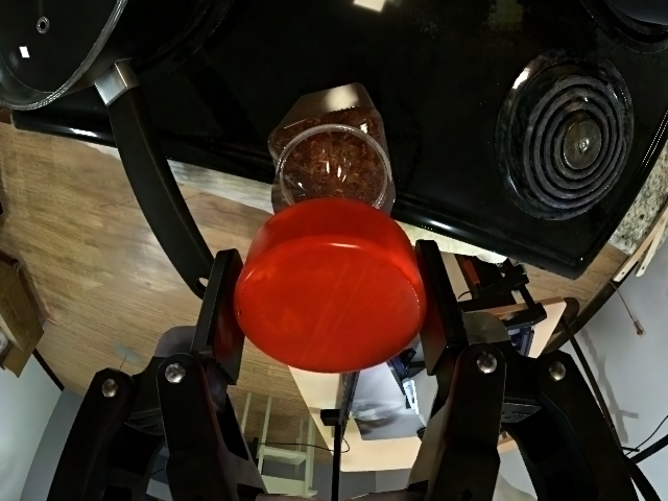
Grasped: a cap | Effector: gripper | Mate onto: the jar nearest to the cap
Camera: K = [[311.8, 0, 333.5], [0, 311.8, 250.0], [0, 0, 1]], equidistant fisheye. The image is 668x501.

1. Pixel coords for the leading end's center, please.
[330, 274]
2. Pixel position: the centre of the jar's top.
[331, 201]
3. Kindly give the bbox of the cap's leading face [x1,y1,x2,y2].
[247, 197, 415, 328]
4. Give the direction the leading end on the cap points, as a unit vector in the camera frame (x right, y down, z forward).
[0.02, -0.57, 0.82]
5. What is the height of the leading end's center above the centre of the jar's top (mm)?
34.8 mm
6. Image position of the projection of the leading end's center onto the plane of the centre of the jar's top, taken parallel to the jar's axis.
[333, 219]
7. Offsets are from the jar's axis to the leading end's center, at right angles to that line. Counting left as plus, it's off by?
-1.2 mm
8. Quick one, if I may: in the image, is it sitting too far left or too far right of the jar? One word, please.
right
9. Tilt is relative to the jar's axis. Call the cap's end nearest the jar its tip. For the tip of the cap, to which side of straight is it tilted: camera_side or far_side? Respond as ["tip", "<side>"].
["tip", "far_side"]
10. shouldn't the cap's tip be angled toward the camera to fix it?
yes
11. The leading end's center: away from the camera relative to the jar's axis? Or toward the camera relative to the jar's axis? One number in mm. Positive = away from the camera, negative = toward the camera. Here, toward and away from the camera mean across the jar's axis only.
8.3
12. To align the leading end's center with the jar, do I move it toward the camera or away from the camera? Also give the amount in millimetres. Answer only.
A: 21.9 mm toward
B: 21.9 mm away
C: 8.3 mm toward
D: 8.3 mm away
C
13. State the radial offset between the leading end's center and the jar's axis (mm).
8.3 mm
